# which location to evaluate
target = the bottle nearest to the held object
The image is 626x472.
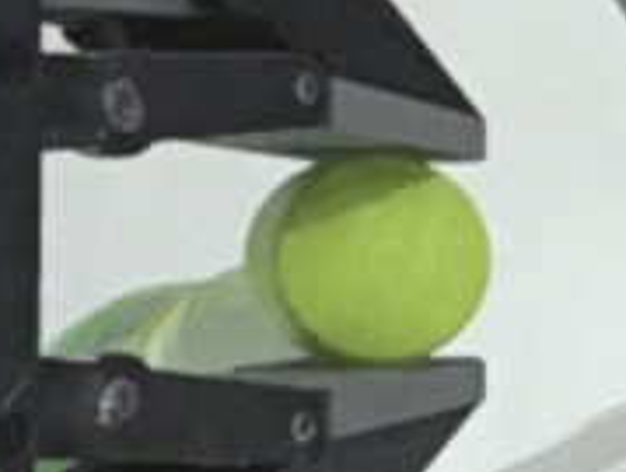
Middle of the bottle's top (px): [275, 335]
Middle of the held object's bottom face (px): [359, 260]
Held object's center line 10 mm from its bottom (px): [387, 259]
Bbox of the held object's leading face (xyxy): [243, 157, 460, 363]
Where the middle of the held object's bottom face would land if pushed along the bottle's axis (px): [300, 333]
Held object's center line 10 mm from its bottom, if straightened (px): [384, 228]
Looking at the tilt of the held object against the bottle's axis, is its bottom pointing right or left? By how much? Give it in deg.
11° left
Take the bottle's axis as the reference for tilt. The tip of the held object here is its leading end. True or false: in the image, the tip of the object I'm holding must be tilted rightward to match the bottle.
True
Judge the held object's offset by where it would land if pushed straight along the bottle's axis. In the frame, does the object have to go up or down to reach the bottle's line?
It has to go down in the frame.
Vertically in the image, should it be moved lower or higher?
Lower
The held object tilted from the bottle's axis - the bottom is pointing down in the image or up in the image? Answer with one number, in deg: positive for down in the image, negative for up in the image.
-23
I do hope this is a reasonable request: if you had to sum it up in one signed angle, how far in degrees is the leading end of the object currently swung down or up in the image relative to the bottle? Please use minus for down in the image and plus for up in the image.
+23°
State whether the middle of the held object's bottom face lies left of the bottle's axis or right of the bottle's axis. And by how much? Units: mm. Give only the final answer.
3.1 mm right
